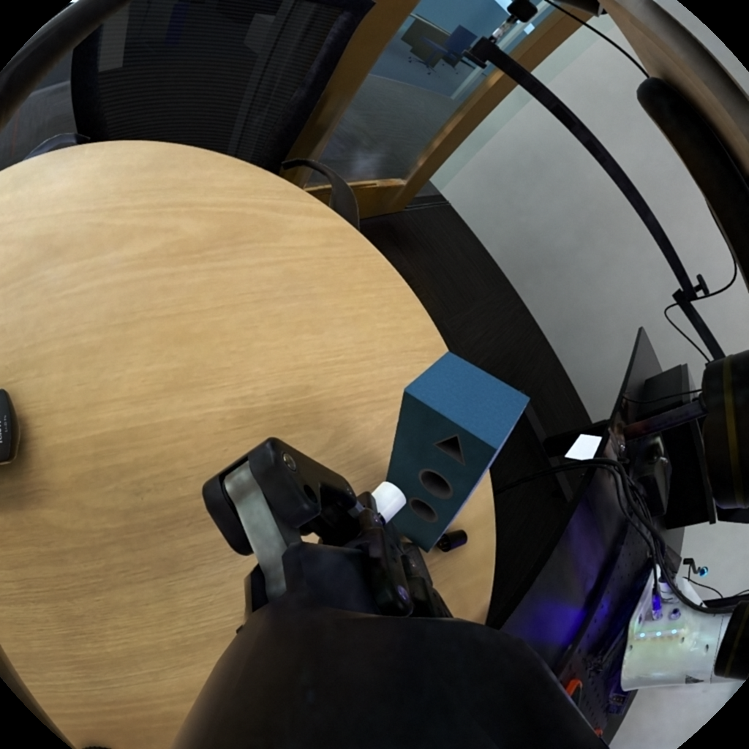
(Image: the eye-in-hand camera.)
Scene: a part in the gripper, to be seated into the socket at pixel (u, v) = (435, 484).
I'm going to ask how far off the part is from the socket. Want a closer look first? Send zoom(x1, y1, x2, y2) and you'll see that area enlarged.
zoom(340, 440, 460, 560)
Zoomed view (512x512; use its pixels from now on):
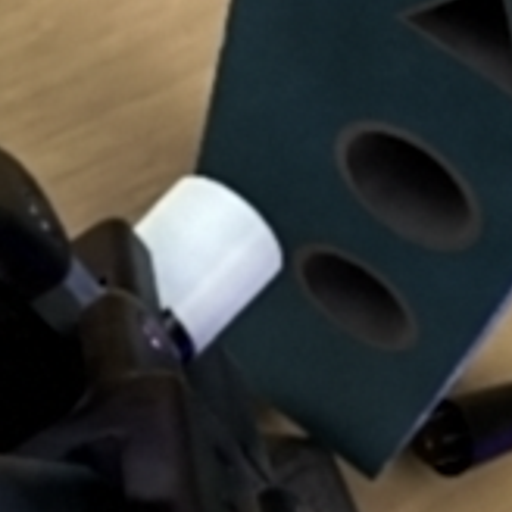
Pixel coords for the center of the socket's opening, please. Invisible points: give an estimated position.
[406, 187]
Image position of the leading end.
[230, 224]
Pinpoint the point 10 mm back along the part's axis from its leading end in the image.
[183, 273]
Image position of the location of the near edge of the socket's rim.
[435, 159]
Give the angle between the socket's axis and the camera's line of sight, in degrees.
59.5°
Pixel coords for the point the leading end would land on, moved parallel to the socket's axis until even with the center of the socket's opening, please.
[286, 165]
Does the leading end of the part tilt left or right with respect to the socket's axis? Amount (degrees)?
0.0°
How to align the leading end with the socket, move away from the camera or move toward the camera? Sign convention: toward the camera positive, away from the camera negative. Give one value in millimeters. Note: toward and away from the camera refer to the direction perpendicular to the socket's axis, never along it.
17.1
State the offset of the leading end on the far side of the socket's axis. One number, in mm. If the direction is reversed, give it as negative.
17.1
